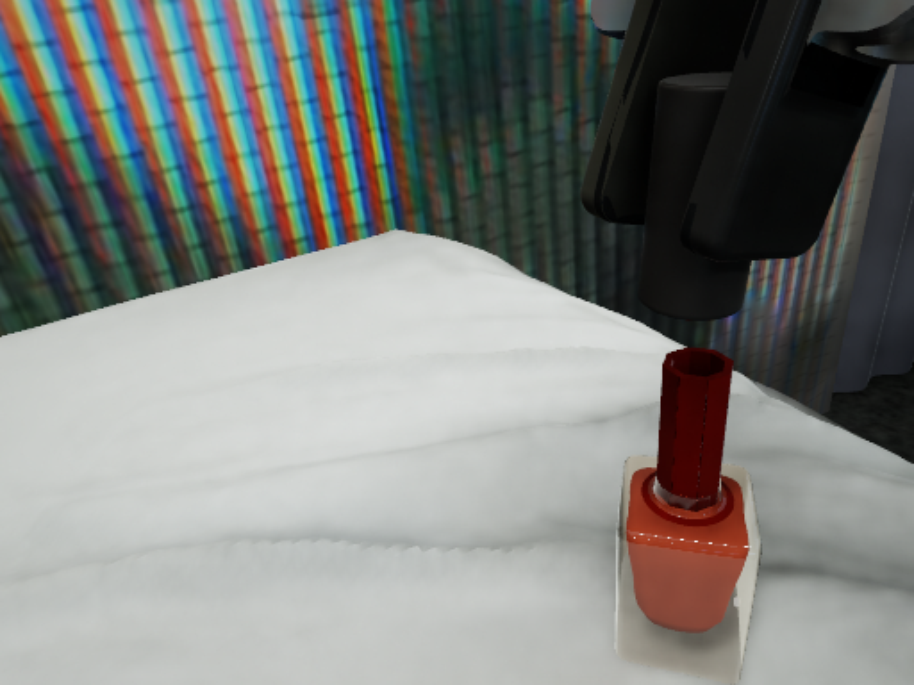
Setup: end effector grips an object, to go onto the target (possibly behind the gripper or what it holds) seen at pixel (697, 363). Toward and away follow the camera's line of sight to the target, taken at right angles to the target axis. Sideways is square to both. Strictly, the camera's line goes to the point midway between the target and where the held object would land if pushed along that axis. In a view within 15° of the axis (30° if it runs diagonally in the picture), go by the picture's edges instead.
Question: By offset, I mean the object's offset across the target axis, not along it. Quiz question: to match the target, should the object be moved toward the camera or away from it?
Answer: Away from it
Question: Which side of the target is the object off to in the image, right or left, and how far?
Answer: Left, 2 mm
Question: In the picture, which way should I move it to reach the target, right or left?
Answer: right
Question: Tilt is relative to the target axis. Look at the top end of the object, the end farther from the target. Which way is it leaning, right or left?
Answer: Right
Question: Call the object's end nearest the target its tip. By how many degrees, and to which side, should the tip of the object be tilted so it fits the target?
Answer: 3° to the right
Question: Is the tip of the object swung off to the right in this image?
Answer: No.
